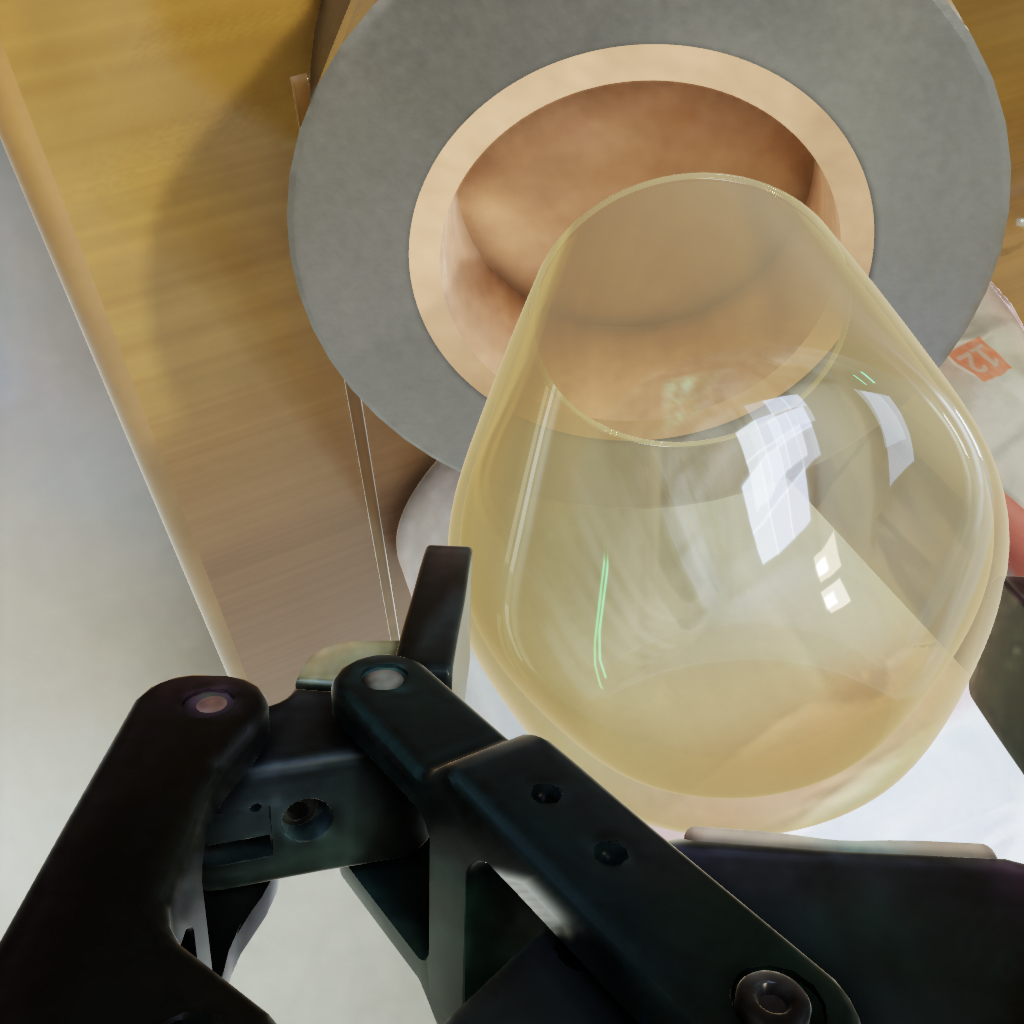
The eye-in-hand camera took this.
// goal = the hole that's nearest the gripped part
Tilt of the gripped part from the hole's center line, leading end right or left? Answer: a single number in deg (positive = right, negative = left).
-1
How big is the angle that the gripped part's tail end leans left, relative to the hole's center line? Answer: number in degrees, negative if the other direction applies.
-1
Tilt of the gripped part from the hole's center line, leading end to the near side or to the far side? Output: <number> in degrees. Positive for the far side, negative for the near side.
4
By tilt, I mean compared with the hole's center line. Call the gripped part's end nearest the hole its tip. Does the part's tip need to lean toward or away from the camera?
It needs to lean toward the camera.
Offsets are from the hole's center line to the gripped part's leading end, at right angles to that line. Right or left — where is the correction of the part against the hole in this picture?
Left
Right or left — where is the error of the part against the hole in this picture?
Right
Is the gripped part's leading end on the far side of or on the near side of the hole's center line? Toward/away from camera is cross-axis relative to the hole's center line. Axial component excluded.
Far side
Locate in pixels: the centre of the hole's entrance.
[636, 274]
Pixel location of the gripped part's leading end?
[686, 322]
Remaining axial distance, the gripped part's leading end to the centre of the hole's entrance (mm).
4.9 mm
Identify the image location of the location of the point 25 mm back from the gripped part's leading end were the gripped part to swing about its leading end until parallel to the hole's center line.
[694, 398]
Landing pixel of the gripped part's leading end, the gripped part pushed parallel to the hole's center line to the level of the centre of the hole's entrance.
[685, 308]
